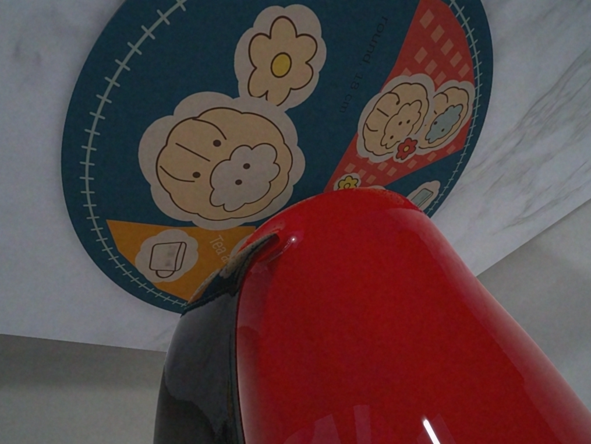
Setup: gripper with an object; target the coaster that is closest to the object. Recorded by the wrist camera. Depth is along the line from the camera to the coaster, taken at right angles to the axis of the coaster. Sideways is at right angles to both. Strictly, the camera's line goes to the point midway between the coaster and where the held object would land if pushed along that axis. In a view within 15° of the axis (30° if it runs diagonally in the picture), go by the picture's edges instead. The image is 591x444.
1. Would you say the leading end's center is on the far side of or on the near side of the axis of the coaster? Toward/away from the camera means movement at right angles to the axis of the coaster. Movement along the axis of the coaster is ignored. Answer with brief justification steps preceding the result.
Leading end at (324, 258), coaster at (314, 198)
Gap along the axis ≈ 25.6 mm
Pushed straight on, it lands at (301, 218)
Its miss has a component of 10.1 px to the far side
Scale that way ≈ 1.44 px/mm
Offset = 10.1 / 1.44 = 7.0 mm
So: far side
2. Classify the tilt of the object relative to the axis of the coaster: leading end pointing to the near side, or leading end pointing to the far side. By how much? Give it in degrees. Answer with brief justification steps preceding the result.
Leading end at (324, 258)
50 mm back along its center line: (380, 383)
If it were straight, that would be at (392, 376)
The difference has a component of 0.5 px to the far side
At about 0.68 px/mm, that's 0.5 / 0.68 = 0.7 mm
Its back end leans asin(0.7 / 50) = 1° that way, so its leading end points to the near side
So: near side, 1°
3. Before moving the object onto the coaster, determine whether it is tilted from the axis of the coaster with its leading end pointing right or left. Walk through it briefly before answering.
Leading end at (324, 258)
50 mm back along its center line: (380, 383)
If it were straight, that would be at (392, 376)
The difference has a component of 14.5 px left
At about 3.17 px/mm, that's 14.5 / 3.17 = 4.6 mm
Its back end leans asin(4.6 / 50) = 5° that way, so its leading end points right
So: right
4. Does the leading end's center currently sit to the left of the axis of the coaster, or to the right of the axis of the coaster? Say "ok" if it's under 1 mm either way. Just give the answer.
left
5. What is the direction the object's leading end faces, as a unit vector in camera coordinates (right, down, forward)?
[-0.30, -0.72, 0.63]
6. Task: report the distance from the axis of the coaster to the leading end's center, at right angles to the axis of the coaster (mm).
12.3 mm
